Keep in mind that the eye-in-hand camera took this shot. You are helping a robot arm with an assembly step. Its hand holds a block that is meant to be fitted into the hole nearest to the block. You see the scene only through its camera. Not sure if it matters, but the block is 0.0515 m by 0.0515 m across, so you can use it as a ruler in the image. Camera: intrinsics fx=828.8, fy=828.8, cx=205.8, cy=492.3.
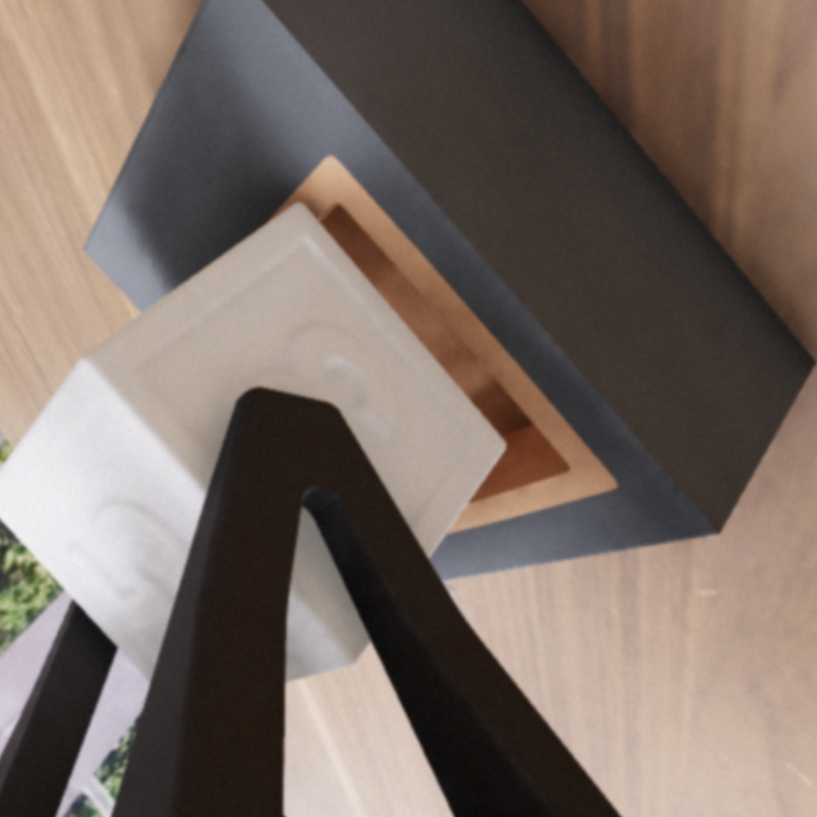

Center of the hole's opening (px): (360, 394)
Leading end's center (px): (316, 392)
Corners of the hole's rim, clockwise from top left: (336, 196), (576, 471), (377, 530), (200, 338)
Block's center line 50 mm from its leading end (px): (142, 563)
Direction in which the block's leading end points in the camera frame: [0.59, -0.58, 0.57]
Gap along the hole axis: 7 mm
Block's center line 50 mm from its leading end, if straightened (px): (131, 586)
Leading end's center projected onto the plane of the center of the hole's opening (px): (338, 367)
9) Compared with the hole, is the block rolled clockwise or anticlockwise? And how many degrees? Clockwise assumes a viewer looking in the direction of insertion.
Anticlockwise, 1 deg
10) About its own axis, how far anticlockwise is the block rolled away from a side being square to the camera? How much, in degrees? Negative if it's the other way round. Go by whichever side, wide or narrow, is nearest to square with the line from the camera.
-5
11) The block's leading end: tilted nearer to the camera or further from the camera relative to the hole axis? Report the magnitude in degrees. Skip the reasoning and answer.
Further, 11 deg
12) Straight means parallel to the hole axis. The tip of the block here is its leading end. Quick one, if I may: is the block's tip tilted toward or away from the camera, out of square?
Away
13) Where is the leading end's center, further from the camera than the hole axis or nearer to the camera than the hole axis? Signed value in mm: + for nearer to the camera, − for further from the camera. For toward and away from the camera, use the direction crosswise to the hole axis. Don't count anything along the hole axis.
2
